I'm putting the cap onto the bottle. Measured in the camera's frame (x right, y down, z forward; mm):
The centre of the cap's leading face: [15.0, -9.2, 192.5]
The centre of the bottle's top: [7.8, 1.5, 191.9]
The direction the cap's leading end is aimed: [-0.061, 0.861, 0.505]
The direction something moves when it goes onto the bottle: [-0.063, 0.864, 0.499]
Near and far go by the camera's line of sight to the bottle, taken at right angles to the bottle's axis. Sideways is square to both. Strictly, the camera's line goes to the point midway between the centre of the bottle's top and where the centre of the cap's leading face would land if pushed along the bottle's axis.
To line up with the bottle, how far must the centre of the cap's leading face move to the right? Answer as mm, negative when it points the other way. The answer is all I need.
-6.0

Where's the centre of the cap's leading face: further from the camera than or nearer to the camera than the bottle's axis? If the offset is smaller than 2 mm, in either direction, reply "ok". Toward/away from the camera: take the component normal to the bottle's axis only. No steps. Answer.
Further

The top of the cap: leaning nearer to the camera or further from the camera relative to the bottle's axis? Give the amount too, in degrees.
0°
